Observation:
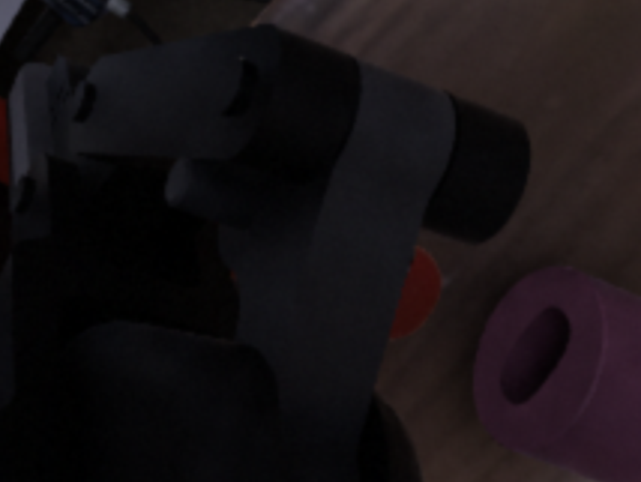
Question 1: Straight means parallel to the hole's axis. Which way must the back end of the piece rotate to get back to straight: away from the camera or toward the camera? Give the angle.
Toward the camera, 3.7°
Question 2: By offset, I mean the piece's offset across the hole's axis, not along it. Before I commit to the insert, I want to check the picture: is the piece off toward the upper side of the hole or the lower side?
It's off toward the upper side in the picture.
